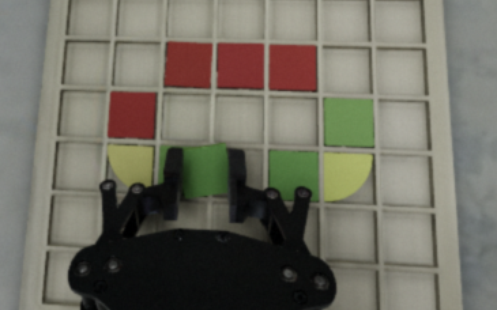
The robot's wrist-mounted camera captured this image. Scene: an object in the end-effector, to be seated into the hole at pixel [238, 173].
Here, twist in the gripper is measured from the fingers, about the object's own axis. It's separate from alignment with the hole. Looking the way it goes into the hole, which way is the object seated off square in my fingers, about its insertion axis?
Counterclockwise
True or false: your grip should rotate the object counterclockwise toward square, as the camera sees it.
False
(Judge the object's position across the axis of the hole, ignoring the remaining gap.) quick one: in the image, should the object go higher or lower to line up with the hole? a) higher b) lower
b
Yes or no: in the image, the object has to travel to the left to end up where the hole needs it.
No
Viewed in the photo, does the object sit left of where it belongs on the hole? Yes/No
Yes
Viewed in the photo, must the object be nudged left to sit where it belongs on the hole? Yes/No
No
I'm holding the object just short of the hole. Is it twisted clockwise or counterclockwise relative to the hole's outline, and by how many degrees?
Counterclockwise, 12 degrees.
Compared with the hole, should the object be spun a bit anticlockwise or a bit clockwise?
clockwise
